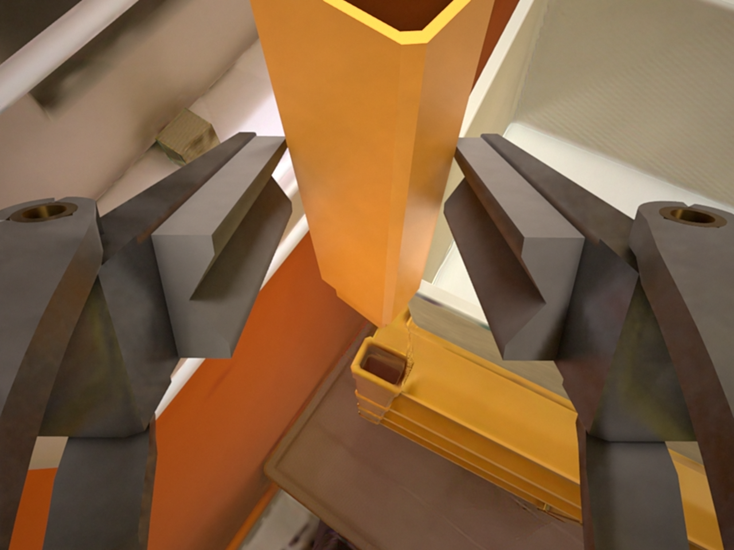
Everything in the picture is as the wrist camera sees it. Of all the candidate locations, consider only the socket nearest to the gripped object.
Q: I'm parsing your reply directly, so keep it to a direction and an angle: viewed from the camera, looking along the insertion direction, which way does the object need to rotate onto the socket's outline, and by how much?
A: counterclockwise 12°
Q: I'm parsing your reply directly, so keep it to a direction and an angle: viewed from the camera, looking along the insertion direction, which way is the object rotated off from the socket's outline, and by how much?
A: clockwise 12°
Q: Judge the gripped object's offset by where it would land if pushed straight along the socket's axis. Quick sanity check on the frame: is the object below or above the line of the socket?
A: Above
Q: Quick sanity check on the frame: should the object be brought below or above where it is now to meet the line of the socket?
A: Below
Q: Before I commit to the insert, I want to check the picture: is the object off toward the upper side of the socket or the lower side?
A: It's off toward the upper side in the picture.
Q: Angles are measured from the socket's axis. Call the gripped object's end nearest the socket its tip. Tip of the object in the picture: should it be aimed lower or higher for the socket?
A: higher
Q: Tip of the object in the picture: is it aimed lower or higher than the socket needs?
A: lower
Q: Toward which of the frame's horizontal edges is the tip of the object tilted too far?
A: Toward the bottom edge
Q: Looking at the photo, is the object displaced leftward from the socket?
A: Yes
